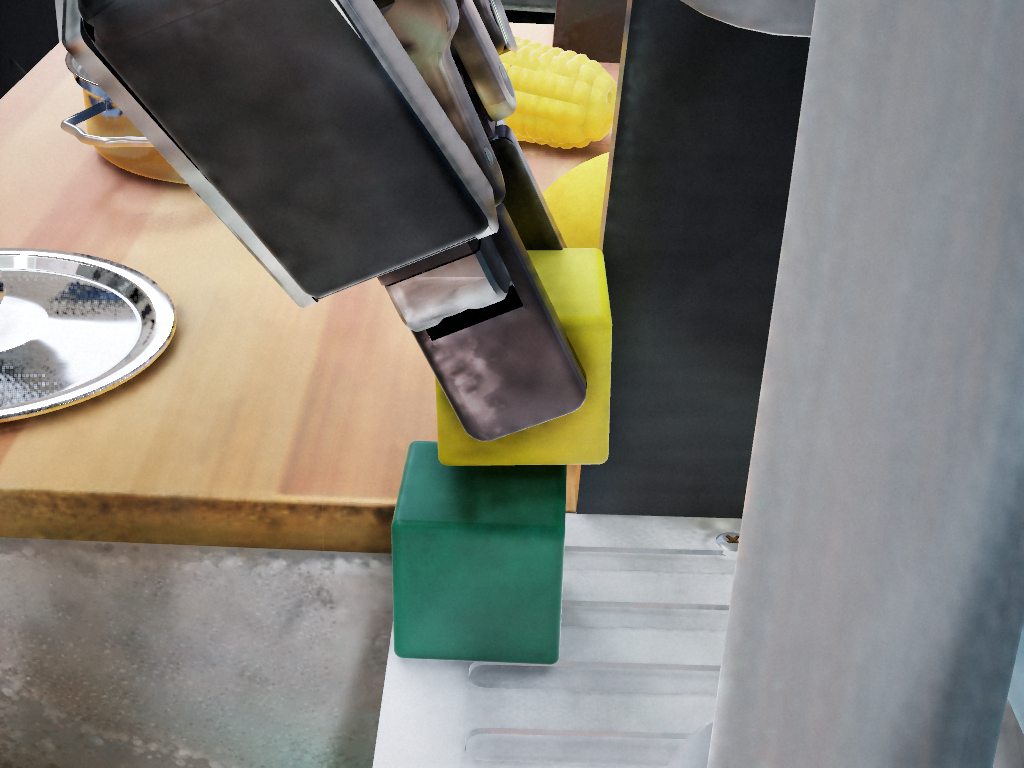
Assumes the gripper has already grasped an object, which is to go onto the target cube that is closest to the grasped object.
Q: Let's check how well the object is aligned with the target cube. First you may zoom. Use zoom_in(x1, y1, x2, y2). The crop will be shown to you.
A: zoom_in(320, 230, 700, 610)
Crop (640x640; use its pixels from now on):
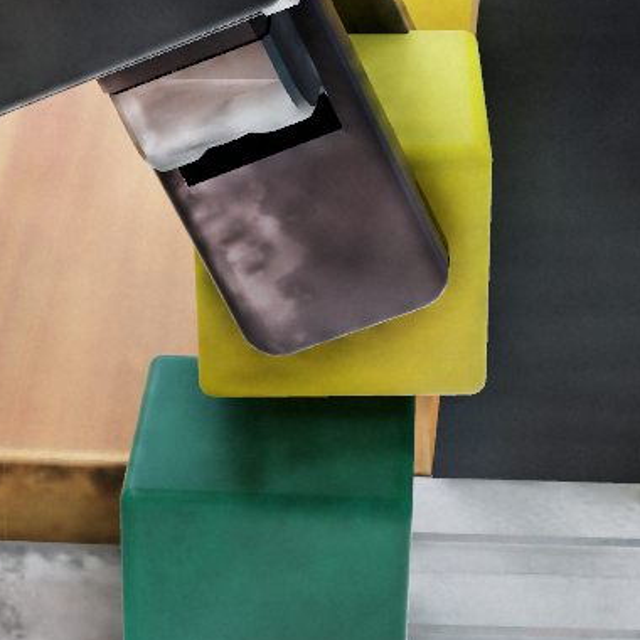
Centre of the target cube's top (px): (276, 422)
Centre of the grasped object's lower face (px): (341, 328)
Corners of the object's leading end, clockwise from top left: (209, 261), (473, 259), (486, 400), (197, 403)
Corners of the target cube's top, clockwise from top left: (152, 344), (417, 360), (413, 508), (121, 490)
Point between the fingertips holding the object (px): (350, 237)
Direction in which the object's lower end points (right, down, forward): [0.02, 0.86, 0.50]
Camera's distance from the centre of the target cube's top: 26.5 cm
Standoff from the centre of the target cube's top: 5.0 mm
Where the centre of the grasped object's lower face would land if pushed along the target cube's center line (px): (339, 367)
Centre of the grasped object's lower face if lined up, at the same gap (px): (277, 381)
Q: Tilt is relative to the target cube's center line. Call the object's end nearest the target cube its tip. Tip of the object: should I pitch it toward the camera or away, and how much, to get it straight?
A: Toward, 2°
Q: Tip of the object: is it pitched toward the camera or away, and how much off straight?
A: Away, 2°
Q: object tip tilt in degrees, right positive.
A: 3
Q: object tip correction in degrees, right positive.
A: -3
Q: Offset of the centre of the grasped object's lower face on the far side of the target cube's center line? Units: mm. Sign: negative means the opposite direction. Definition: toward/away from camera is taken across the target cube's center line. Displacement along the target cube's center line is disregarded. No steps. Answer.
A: 11.9
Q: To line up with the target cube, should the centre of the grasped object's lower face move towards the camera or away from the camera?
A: Towards
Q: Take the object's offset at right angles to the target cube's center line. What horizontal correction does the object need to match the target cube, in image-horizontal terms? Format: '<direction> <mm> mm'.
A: left 6.5 mm
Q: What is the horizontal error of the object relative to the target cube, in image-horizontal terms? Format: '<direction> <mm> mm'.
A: right 6.5 mm
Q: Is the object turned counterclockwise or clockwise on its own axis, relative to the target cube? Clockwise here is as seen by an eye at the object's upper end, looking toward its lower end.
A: Counterclockwise
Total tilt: 4 deg
